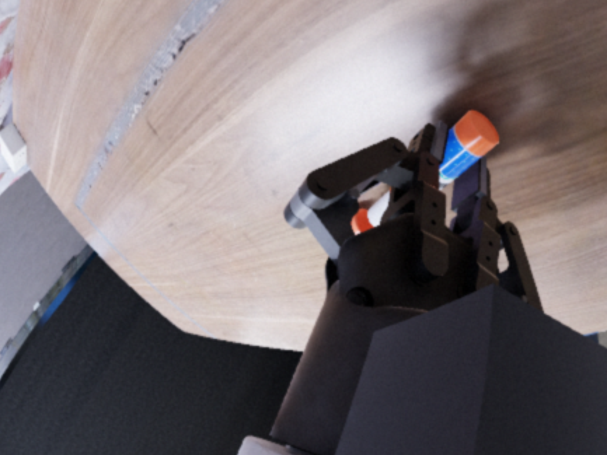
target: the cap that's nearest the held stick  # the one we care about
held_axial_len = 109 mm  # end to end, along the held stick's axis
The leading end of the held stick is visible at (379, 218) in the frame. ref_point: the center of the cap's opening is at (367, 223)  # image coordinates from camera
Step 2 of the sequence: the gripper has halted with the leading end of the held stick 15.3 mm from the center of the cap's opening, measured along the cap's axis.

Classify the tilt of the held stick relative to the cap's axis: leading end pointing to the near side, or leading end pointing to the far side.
far side
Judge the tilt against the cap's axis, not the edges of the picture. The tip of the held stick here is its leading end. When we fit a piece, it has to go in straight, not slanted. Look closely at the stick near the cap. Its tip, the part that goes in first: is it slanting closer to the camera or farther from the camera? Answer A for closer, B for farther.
B
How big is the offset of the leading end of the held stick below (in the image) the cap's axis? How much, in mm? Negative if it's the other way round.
+1
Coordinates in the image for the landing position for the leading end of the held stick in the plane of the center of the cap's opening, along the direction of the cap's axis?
(365, 224)
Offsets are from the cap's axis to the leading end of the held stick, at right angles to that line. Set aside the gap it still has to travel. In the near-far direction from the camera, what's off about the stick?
It's too near the camera.
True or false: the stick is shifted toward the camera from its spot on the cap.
True
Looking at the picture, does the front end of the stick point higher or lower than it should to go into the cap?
lower
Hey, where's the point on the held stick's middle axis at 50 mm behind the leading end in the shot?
(420, 183)
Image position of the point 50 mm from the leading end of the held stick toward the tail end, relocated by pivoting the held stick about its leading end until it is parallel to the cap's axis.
(433, 192)
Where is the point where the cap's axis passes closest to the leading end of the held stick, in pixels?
(381, 216)
